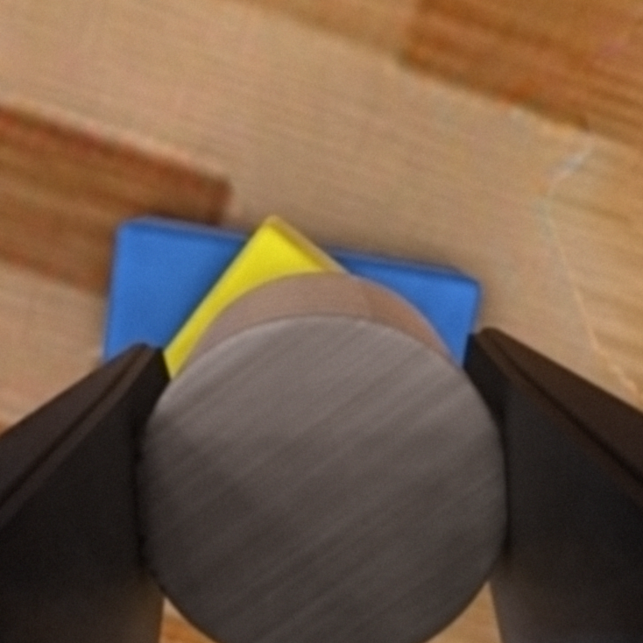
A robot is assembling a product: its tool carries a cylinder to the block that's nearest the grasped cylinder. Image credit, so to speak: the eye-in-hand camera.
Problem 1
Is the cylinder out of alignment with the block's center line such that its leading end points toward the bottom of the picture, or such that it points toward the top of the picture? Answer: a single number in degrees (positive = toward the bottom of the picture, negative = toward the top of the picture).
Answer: -1

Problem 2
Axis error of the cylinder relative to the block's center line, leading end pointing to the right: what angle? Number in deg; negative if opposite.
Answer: 0

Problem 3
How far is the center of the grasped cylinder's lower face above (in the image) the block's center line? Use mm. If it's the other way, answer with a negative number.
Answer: 3.5

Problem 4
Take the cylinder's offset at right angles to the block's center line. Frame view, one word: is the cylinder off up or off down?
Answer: up

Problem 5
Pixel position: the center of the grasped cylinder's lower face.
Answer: (319, 409)

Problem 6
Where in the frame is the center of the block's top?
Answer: (290, 378)

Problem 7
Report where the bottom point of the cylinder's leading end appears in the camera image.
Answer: (318, 539)

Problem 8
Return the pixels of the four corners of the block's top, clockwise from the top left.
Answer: (264, 220), (447, 364), (313, 525), (133, 392)

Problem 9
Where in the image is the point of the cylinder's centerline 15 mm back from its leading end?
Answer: (320, 450)

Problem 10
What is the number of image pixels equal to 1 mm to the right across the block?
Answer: 7.0

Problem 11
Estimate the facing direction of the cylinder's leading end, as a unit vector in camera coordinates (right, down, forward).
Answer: [-0.01, -0.22, 0.97]

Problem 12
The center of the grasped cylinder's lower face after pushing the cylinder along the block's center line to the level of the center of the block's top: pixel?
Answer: (315, 354)
